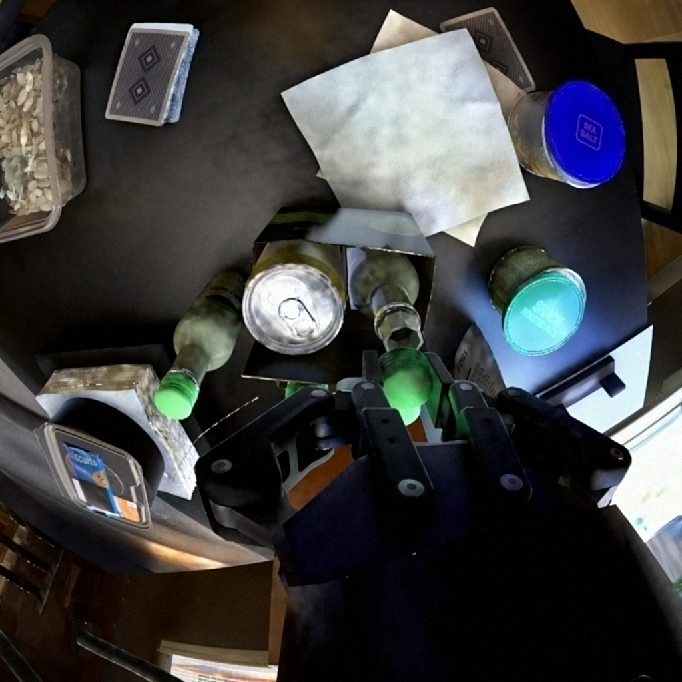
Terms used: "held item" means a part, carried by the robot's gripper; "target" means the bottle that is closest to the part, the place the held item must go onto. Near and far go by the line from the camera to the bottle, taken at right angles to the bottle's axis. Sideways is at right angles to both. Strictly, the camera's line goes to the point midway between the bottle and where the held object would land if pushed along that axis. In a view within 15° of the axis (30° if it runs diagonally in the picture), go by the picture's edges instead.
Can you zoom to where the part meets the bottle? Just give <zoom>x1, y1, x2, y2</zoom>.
<zoom>340, 300, 440, 400</zoom>
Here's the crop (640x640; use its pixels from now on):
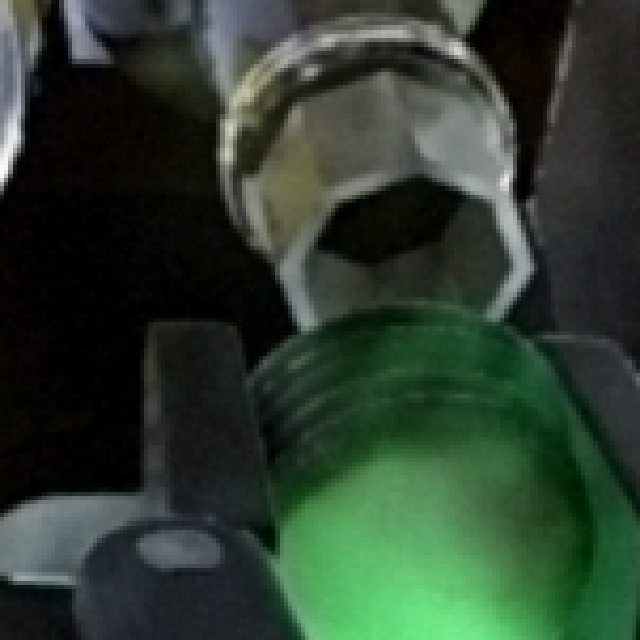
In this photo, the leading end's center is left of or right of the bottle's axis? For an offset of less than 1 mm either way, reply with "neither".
Left
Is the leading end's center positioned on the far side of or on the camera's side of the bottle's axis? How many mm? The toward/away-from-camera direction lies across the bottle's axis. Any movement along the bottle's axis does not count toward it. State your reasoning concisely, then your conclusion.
Leading end at (393,431), bottle at (406,271)
Gap along the axis ≈ 13.7 mm
Pushed straight on, it lands at (362,327)
Its miss has a component of 39.9 px away from the camera
Scale that way ≈ 10.19 px/mm
Offset = 39.9 / 10.19 = 3.9 mm
Final answer: 3.9 mm to the far side
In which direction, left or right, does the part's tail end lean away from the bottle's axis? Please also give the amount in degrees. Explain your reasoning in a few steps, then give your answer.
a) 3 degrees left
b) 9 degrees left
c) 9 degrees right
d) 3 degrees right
Leading end at (393,431)
10 mm back along its center line: (409,516)
If it were straight, that would be at (417,516)
The difference has a component of 7.5 px left
At about 13.96 px/mm, that's 7.5 / 13.96 = 0.5 mm
Its tail end leans asin(0.5 / 10) = 3° that way, so its leading end points right
Final answer: a
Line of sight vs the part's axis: 39 degrees
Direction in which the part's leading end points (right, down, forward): [0.02, -0.55, 0.84]
